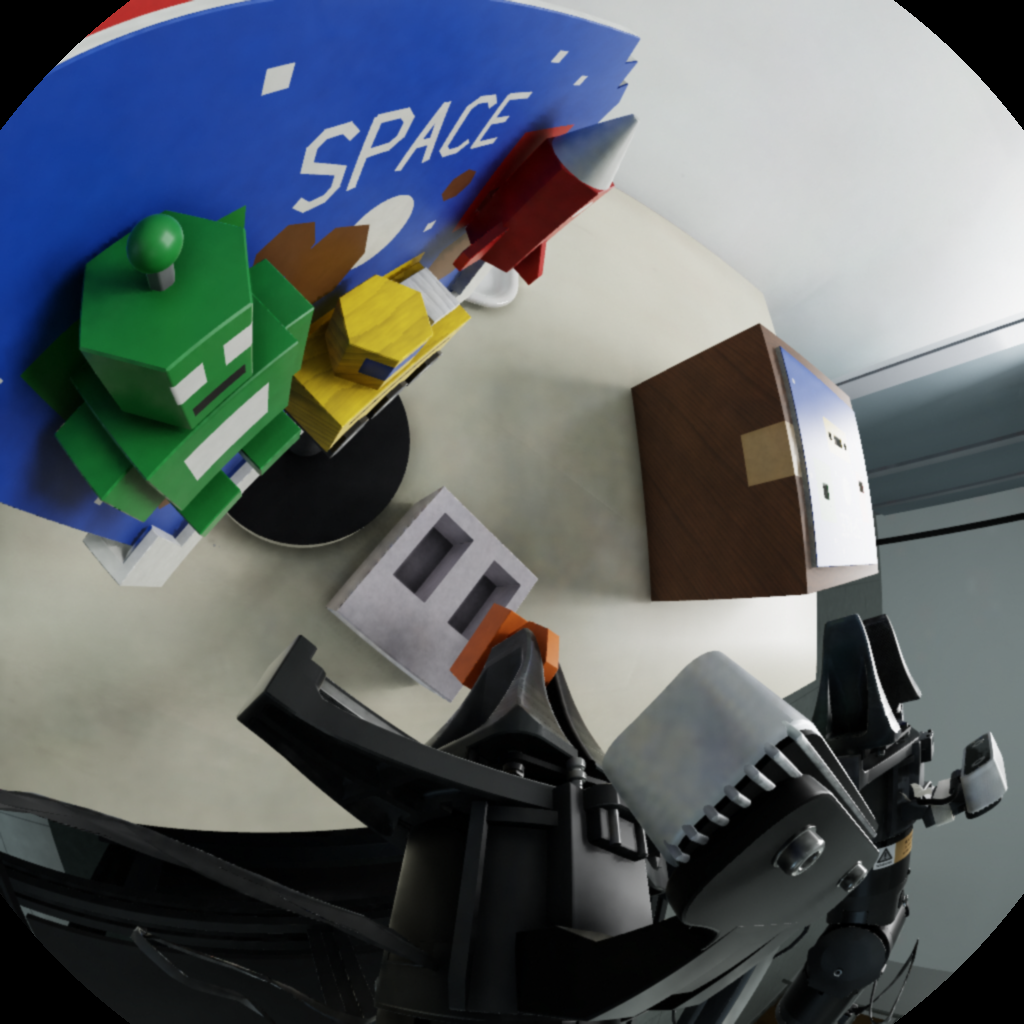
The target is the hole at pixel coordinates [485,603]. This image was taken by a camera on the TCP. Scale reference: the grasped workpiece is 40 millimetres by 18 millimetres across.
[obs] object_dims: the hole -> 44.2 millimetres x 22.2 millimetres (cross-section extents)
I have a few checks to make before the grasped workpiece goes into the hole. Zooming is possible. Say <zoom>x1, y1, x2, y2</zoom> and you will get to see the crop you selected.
<zoom>310, 450, 580, 720</zoom>
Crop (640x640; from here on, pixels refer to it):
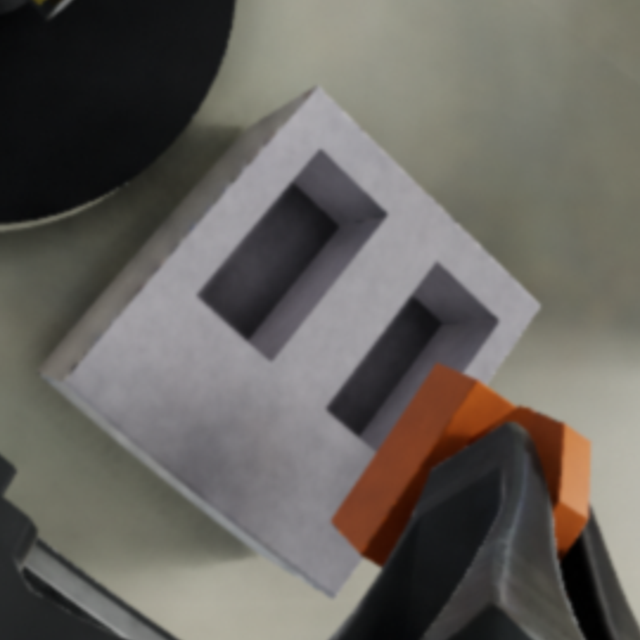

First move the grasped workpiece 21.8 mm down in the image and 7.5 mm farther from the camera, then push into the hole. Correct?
No. That move goes the wrong way. Swing the grasped workpiece's back end 9.1° up in the image and 4.8° farther from the camera, pivoting on its leading end. Turn it 6.7° clockwise, as seen from its back end. Shift the grasped workpiece 21.8 mm up in the image and 7.5 mm farther from the camera. Then guide it straight in.

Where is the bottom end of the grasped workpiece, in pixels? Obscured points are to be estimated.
(416, 463)

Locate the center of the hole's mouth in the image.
(416, 363)

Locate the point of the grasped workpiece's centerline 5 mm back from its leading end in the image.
(425, 469)

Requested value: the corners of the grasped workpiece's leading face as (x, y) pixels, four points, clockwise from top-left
(436, 361), (500, 405), (397, 561), (329, 521)

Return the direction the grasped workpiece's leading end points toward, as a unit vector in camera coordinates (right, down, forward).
[-0.40, 0.03, 0.92]

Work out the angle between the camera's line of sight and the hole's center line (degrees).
26.3°

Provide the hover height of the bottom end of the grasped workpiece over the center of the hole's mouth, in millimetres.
21.5 mm

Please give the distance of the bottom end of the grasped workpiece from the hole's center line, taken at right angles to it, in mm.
23.1 mm
